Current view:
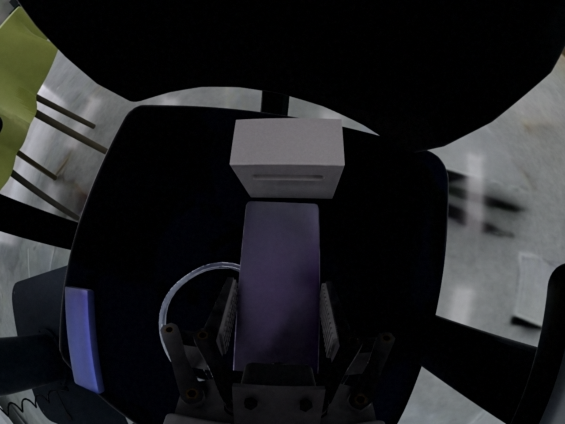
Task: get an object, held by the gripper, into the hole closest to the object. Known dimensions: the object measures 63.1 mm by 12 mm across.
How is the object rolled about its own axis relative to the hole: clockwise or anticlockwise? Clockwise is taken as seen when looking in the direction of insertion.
Clockwise
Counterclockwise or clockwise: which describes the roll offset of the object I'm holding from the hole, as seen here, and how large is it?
Clockwise, 5°.
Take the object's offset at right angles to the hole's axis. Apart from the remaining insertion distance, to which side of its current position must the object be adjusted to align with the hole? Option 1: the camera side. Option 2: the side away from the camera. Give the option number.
1
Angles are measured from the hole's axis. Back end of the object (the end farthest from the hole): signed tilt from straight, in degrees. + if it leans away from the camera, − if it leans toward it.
-11°
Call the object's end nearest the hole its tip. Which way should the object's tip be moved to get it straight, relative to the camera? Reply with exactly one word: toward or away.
toward
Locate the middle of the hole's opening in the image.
[287, 177]
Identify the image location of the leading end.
[282, 203]
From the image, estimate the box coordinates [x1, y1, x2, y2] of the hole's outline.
[249, 174, 324, 180]
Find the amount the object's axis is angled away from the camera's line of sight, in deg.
63
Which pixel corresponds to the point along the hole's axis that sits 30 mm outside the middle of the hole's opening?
[285, 211]
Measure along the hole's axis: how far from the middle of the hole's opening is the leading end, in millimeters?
20 mm
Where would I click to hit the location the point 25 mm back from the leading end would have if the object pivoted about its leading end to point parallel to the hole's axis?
[281, 231]
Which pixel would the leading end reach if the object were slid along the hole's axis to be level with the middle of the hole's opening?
[283, 182]
